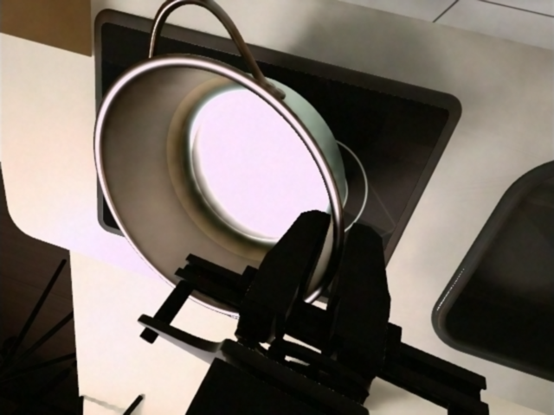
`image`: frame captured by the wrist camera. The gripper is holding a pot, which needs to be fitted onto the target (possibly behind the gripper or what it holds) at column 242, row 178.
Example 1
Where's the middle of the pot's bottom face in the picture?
[254, 176]
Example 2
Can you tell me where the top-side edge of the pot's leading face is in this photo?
[245, 88]
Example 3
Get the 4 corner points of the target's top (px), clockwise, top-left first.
[100, 19], [452, 109], [357, 308], [102, 224]
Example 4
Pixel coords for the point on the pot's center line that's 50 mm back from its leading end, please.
[203, 215]
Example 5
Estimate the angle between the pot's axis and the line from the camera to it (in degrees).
34°
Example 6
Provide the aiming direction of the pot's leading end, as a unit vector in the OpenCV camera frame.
[0.37, -0.44, 0.82]
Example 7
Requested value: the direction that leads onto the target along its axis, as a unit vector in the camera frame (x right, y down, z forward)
[0.18, -0.33, 0.93]
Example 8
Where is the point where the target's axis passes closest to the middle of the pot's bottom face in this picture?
[216, 197]
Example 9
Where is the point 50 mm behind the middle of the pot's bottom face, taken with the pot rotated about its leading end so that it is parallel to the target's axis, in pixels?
[223, 201]
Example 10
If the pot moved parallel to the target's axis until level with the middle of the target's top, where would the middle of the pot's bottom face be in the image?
[272, 162]
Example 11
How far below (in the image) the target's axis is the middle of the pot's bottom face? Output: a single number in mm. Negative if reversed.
-15
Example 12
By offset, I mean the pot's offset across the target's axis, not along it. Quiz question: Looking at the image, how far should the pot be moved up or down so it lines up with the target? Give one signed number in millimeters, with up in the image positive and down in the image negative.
-15 mm
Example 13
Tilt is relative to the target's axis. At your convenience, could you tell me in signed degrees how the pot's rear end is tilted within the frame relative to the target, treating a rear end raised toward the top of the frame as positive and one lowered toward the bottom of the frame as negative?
-8°
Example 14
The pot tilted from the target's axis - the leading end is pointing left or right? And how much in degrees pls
Right, 12°
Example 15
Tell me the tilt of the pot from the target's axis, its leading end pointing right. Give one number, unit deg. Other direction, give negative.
12
